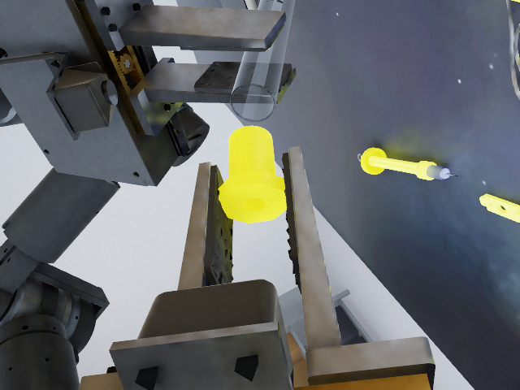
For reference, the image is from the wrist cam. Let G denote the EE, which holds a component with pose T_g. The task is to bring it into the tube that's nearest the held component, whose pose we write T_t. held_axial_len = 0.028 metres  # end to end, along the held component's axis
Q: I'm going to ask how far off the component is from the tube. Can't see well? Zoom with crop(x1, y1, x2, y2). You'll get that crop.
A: crop(180, 20, 380, 220)
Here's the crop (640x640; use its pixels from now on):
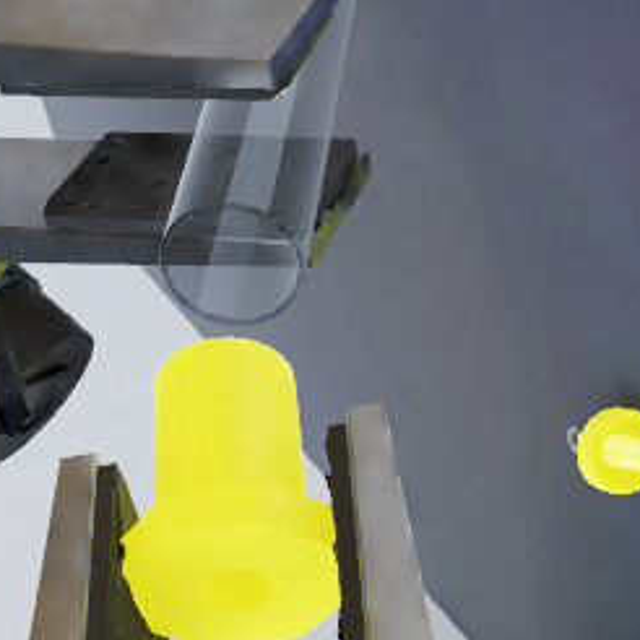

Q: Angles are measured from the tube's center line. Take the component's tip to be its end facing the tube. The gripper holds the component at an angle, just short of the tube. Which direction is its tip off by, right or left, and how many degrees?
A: Left, 13 degrees

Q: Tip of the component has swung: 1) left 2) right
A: 1

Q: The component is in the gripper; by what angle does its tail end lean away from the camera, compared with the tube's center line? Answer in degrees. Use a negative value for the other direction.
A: 7

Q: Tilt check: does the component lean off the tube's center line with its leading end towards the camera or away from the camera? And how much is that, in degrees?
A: towards, 7 deg

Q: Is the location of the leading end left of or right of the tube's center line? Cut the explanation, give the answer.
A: right

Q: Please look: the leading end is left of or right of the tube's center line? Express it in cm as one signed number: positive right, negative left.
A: 0.25

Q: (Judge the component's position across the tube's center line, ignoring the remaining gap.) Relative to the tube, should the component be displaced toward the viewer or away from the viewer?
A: Away from the viewer

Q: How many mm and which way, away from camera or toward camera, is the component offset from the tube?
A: 3.8 mm toward the camera.
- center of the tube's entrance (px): [231, 267]
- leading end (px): [224, 383]
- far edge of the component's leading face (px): [211, 427]
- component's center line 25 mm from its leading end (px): [235, 563]
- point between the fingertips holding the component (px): [243, 517]
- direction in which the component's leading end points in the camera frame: [-0.06, -0.82, 0.57]
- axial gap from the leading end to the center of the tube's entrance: 2.69 cm
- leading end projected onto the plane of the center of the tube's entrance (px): [256, 247]
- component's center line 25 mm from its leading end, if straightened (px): [188, 536]
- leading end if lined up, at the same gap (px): [197, 402]
